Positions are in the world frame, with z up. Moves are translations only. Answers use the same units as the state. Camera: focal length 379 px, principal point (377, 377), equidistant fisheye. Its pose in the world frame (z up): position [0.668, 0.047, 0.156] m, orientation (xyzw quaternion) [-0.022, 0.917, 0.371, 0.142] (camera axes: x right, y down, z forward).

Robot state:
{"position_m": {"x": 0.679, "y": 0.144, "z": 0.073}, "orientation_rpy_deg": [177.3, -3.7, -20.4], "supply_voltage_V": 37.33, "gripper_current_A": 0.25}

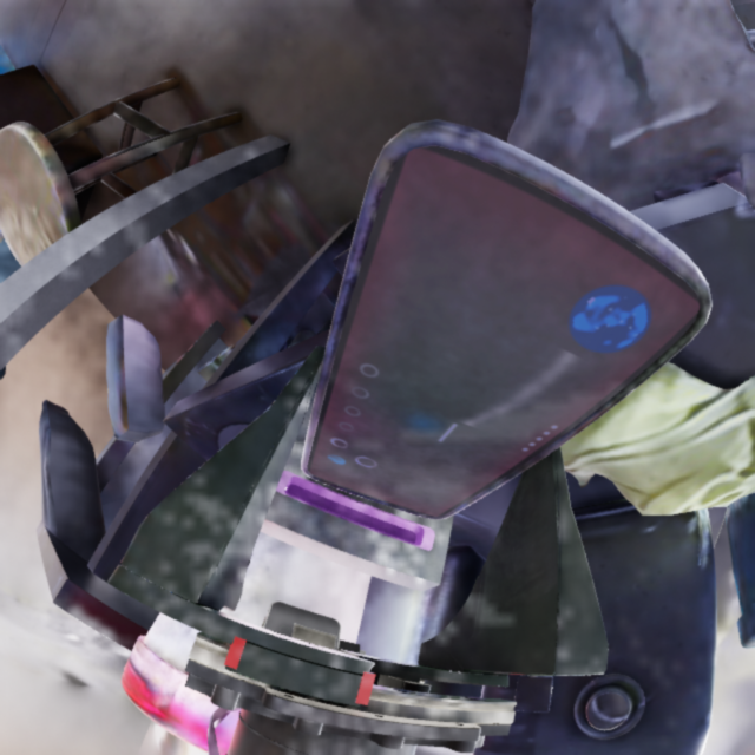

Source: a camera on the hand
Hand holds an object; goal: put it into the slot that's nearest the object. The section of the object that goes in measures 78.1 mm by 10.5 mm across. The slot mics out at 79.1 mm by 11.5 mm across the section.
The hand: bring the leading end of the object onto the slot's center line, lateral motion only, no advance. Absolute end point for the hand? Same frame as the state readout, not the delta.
{"x": 0.682, "y": 0.143, "z": 0.081}
